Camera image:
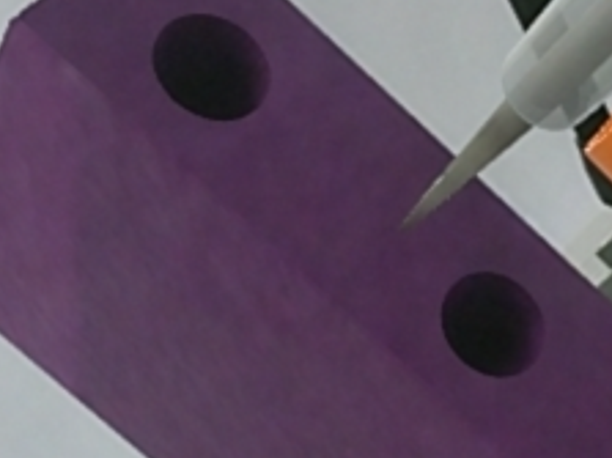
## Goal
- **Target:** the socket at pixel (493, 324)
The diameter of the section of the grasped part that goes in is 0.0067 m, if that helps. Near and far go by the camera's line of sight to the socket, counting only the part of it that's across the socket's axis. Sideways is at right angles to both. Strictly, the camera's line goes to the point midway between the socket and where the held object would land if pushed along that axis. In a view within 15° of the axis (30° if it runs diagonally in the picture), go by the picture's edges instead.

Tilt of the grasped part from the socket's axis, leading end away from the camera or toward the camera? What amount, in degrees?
away, 1 degree

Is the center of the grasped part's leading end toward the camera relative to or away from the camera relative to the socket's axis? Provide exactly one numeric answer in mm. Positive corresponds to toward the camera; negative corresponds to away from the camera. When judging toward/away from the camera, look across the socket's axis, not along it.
0

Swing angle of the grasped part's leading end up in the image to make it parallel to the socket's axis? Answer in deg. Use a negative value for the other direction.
-1

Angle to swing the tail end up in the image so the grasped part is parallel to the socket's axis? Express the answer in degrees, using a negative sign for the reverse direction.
1

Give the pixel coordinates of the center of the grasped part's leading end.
(412, 218)

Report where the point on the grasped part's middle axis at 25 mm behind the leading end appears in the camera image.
(556, 76)

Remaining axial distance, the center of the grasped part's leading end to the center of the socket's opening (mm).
3 mm

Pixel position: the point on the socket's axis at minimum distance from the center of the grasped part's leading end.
(507, 312)

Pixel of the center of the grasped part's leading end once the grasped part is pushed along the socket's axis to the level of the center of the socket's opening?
(399, 232)

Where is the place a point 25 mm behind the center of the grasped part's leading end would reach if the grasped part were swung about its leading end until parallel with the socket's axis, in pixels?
(556, 65)
